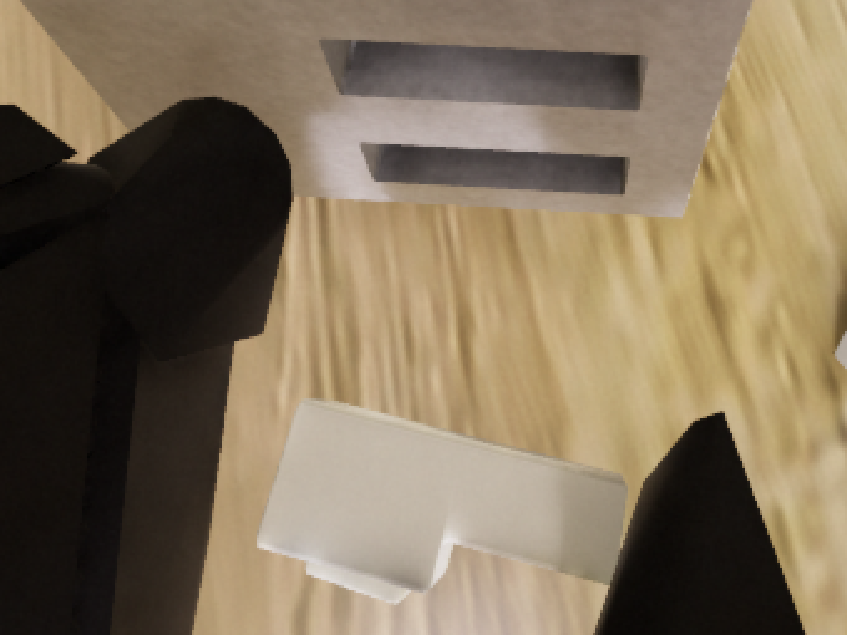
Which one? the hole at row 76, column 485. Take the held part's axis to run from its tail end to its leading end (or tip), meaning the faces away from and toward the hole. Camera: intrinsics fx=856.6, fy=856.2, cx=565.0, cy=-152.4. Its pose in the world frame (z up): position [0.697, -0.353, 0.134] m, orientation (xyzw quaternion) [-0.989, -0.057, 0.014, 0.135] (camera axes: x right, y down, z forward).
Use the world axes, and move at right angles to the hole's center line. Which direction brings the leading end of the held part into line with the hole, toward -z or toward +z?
+z
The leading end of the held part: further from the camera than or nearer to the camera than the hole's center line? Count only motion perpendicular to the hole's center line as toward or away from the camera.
further
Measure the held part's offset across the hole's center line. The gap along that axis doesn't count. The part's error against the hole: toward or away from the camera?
Away
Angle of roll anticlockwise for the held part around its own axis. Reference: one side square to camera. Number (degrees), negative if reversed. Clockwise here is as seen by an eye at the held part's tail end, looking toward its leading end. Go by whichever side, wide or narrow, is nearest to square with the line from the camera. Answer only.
+6
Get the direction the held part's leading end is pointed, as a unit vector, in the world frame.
[0.09, 0.95, -0.30]
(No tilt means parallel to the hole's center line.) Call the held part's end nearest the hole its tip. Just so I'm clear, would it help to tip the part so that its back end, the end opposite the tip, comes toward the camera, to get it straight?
Yes
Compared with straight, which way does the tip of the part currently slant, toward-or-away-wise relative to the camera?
Toward the camera
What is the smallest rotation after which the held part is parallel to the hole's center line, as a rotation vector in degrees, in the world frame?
[-10, 3, 8]
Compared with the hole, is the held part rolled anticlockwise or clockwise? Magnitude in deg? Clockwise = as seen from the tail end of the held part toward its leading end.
anticlockwise, 1°
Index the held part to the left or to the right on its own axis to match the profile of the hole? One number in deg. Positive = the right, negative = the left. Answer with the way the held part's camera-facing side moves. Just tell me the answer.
+1
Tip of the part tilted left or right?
Right
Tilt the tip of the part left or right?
Left
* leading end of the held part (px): (466, 437)
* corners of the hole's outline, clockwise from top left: (317, 38), (649, 55), (639, 110), (339, 94)
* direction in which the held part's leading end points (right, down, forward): [0.20, -0.82, 0.54]
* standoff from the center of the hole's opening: 23 mm
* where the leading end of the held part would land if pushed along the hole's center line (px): (496, 151)
